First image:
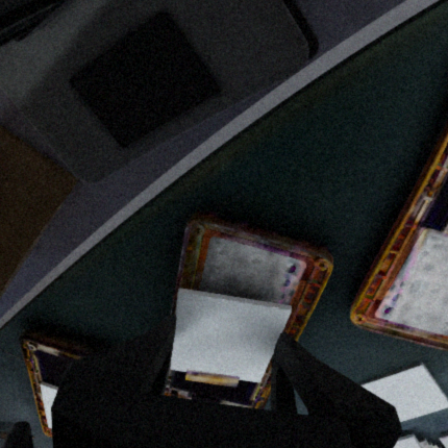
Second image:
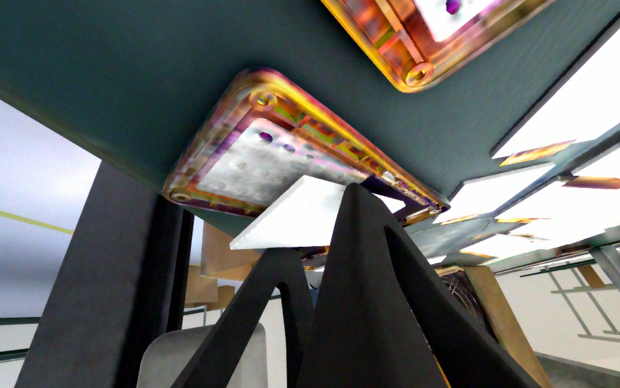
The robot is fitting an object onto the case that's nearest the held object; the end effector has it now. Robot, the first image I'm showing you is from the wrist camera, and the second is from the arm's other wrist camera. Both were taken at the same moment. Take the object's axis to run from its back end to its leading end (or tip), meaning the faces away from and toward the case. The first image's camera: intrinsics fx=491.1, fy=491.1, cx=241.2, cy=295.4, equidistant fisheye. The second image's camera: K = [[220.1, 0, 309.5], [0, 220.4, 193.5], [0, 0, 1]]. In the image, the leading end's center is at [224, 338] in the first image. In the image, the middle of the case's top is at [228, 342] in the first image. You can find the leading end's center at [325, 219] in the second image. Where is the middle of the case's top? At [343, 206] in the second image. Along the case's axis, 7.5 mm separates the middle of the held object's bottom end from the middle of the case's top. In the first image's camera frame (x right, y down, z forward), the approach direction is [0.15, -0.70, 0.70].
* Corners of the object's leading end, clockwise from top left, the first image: [178, 287], [292, 305], [260, 378], [170, 365]
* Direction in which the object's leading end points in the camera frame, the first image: [0.07, -0.79, 0.61]
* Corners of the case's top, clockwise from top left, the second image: [247, 62], [454, 208], [367, 241], [154, 201]
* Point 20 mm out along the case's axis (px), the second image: [355, 252]
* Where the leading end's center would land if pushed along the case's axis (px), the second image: [321, 202]
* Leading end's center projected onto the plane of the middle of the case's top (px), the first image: [227, 325]

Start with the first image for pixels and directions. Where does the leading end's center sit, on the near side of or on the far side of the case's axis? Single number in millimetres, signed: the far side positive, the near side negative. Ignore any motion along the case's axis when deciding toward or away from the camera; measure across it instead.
-11.4

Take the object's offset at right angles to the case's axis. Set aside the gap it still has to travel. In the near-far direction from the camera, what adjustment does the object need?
Move it farther from the camera.

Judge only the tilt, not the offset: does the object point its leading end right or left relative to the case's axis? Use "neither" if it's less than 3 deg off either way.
Left

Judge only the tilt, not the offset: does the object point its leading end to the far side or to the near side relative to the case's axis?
Near side

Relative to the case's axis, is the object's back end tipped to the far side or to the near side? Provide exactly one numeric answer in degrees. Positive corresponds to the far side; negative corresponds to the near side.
6

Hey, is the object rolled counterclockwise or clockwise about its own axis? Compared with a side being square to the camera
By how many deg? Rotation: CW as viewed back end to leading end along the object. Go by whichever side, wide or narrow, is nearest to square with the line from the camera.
5 deg clockwise
